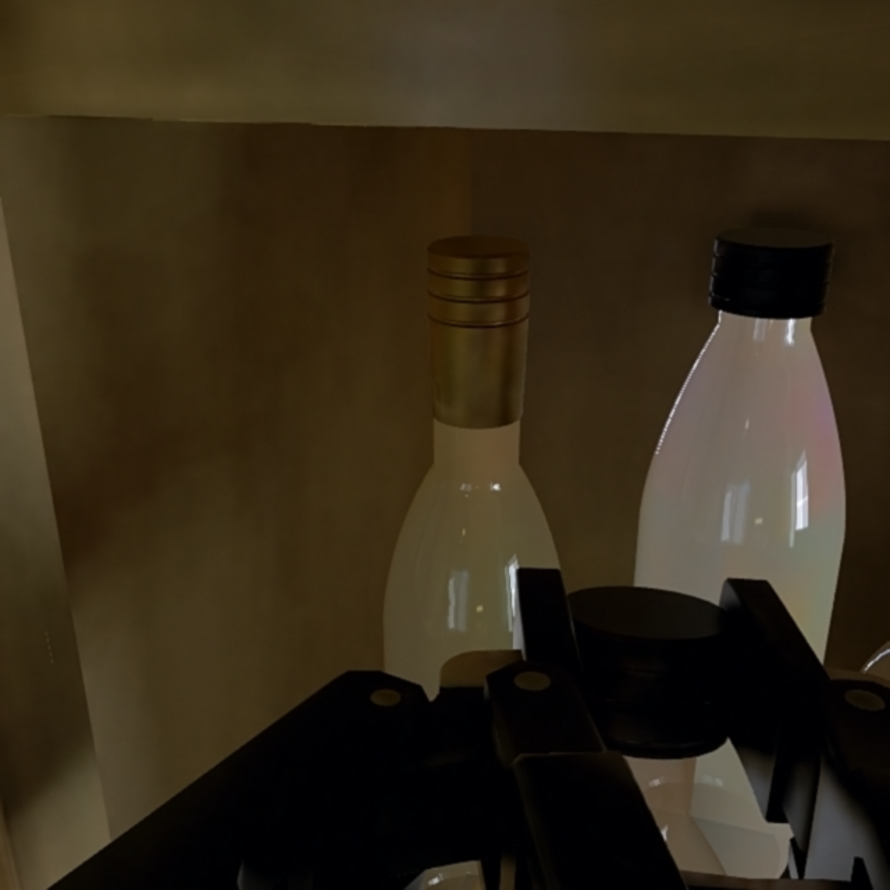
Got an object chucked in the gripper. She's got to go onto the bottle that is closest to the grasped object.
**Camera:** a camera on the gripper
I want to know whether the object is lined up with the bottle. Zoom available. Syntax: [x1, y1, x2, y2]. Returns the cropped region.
[420, 500, 810, 890]
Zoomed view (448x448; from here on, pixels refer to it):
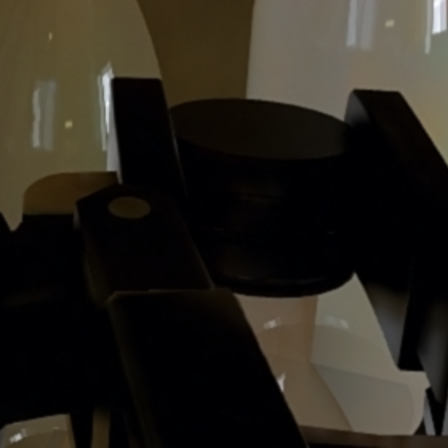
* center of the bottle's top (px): x=233, y=269
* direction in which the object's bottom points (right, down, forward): [-0.04, 0.99, 0.14]

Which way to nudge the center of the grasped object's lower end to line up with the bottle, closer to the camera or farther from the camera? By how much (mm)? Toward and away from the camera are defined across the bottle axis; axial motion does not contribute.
3 mm farther
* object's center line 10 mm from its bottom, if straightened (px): x=254, y=194
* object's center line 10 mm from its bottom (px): x=254, y=185

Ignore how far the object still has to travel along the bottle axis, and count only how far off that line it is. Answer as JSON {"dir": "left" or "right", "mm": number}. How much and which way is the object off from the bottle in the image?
{"dir": "right", "mm": 2}
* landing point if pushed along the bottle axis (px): x=246, y=284

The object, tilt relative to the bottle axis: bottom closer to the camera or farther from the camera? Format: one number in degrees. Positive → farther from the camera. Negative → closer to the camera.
-14

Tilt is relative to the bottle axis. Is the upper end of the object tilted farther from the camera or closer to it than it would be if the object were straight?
farther
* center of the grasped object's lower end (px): x=249, y=252
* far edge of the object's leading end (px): x=252, y=214
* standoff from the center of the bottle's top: 6 mm
